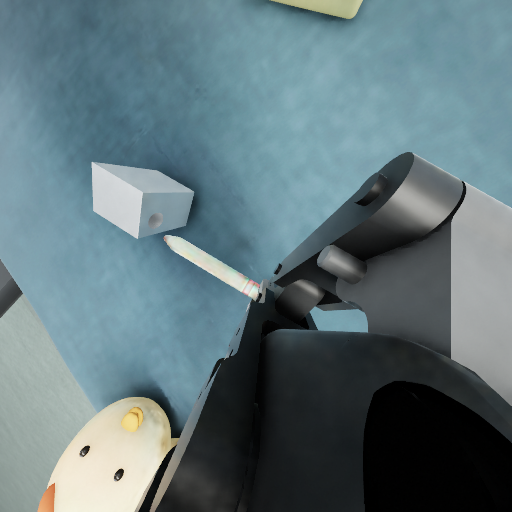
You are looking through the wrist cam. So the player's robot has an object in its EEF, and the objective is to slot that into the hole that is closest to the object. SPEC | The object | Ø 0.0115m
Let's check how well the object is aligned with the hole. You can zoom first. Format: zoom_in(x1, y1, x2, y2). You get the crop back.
zoom_in(90, 190, 220, 320)
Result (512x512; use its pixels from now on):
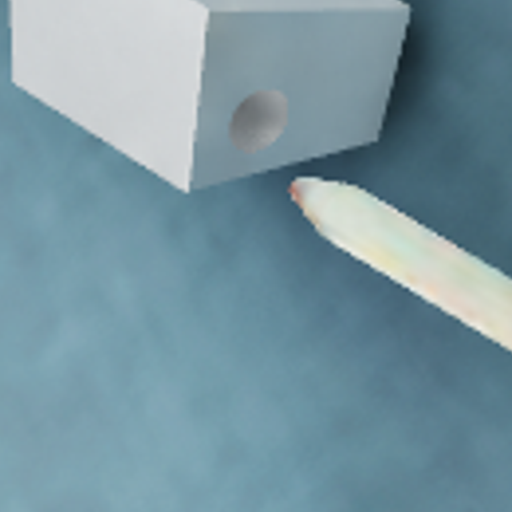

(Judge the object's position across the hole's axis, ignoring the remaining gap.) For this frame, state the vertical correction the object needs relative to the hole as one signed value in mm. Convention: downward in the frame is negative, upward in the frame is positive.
+7.3 mm

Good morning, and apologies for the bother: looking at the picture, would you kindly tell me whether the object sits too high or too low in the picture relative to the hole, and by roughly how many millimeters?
Too low, by 7.3 mm

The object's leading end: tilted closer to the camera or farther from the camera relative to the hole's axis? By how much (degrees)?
1° closer

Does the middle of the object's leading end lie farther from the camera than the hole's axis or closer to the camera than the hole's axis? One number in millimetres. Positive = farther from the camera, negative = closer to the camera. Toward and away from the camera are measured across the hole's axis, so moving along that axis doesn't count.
-8.3

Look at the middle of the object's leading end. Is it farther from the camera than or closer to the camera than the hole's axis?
closer
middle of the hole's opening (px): [260, 120]
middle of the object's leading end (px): [297, 185]
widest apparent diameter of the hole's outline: 71 px
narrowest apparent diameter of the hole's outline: 50 px
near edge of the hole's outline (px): [238, 106]
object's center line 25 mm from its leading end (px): [401, 248]
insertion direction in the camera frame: [-0.86, -0.51, 0.10]
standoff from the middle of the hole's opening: 21.1 mm
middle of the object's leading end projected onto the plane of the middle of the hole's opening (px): [213, 133]
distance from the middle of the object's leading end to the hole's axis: 11.0 mm
